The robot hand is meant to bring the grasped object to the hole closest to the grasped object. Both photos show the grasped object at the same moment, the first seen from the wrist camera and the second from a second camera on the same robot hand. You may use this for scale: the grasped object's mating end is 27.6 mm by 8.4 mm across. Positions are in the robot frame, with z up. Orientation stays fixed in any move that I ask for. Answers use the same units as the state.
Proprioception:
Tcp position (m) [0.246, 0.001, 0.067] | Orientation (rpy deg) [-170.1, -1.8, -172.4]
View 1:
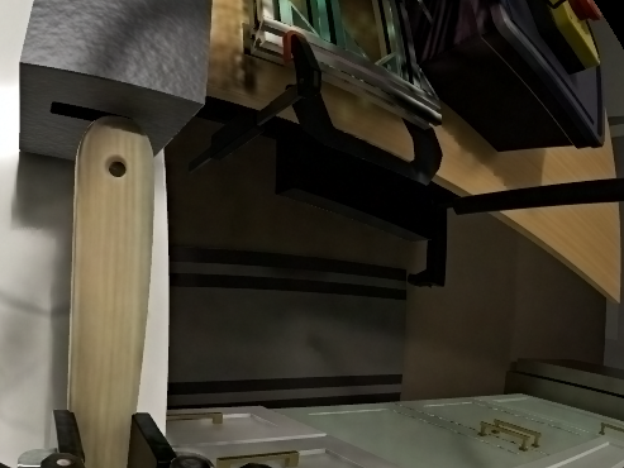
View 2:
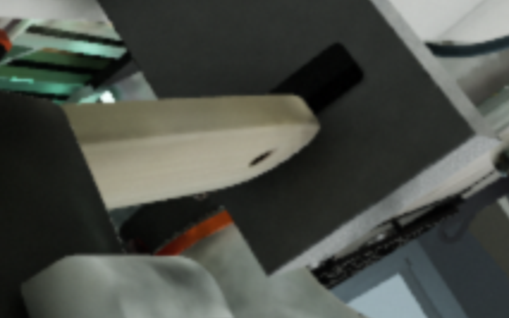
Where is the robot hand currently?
[0.246, 0.001, 0.067]
